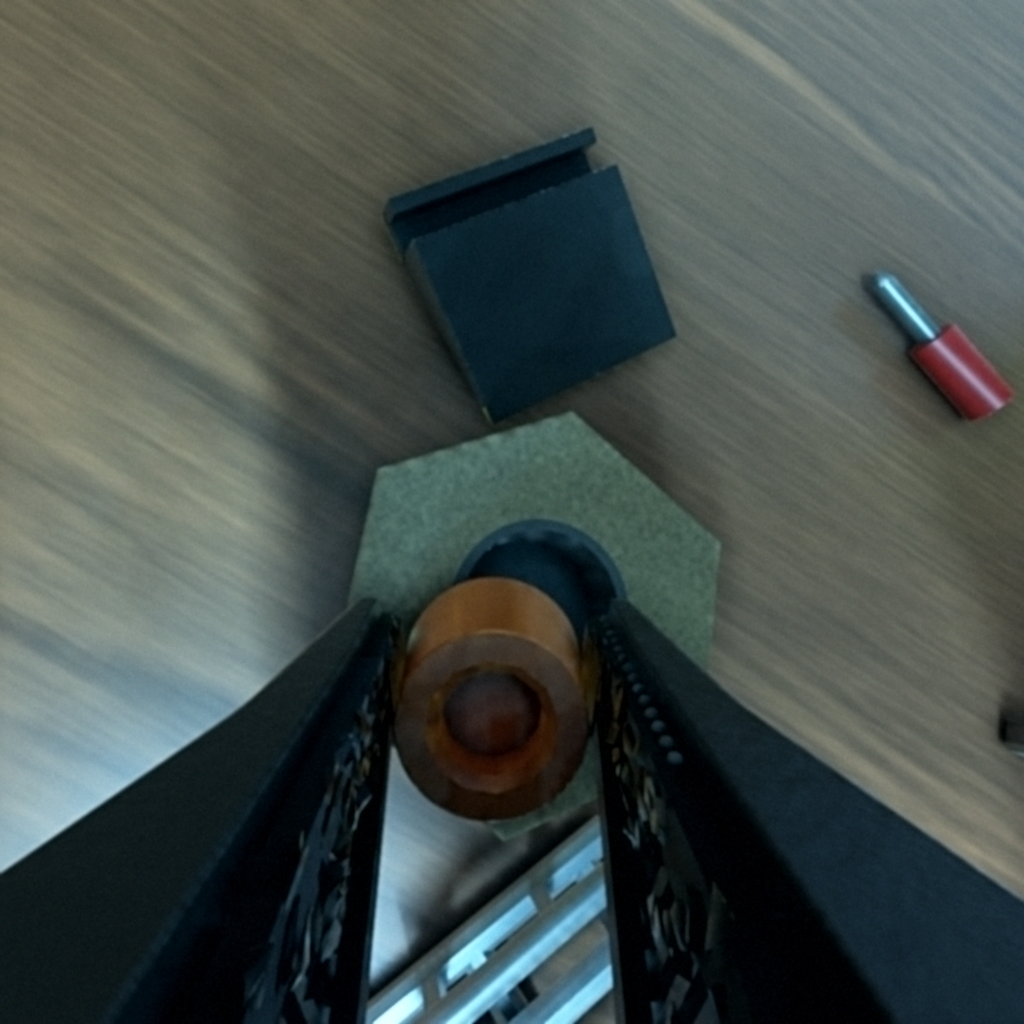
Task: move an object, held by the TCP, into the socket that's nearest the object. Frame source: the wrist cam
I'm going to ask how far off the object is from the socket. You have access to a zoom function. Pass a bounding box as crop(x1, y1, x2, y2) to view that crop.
crop(250, 400, 720, 870)
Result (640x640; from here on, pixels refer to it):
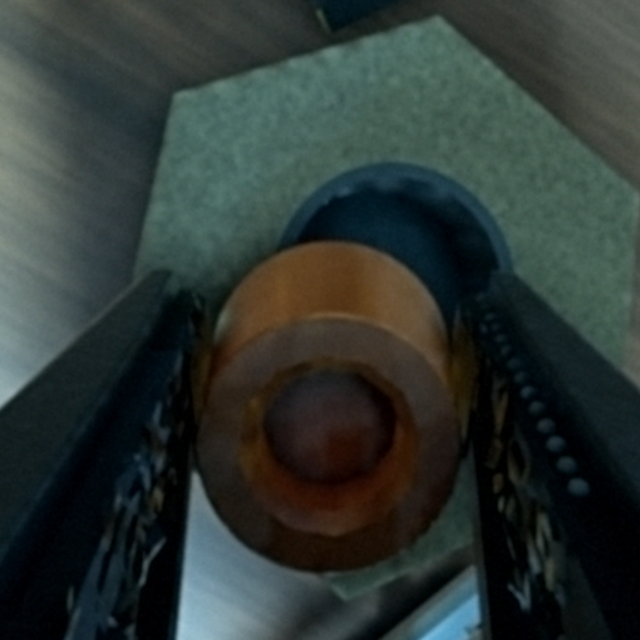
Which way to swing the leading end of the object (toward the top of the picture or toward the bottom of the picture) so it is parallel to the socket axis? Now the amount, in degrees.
Down, 13 degrees
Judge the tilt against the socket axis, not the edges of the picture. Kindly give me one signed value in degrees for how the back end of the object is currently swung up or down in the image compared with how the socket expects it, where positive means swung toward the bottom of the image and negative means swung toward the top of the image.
+13°
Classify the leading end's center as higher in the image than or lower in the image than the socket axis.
Lower
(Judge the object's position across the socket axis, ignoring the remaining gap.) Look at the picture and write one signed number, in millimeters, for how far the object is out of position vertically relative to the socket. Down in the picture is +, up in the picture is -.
+9.3 mm
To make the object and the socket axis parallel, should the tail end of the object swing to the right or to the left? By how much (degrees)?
Right, 10 degrees
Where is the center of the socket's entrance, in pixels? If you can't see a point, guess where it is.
(397,286)
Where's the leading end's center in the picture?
(331,358)
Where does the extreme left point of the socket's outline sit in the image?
(286,285)
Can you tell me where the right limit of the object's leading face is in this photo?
(448,362)
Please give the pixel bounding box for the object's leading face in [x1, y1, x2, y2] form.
[213, 242, 447, 473]
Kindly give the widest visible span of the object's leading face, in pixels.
236 px
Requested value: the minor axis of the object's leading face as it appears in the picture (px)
231 px
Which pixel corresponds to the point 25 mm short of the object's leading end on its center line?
(329,433)
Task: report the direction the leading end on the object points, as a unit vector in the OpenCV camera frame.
[-0.03, -0.04, 1.00]
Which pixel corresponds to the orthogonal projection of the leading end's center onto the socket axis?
(409,285)
